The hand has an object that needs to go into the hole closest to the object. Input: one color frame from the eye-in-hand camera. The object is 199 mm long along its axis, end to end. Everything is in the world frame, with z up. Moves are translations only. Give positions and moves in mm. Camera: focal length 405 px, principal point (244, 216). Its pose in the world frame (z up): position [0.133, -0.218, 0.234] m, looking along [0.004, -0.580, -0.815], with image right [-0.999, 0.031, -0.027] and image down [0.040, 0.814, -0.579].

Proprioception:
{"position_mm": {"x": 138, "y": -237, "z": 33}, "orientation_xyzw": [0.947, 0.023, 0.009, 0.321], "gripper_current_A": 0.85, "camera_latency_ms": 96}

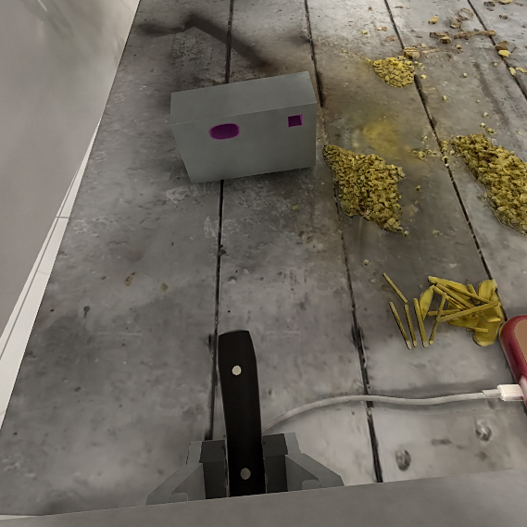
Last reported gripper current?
0.85 A
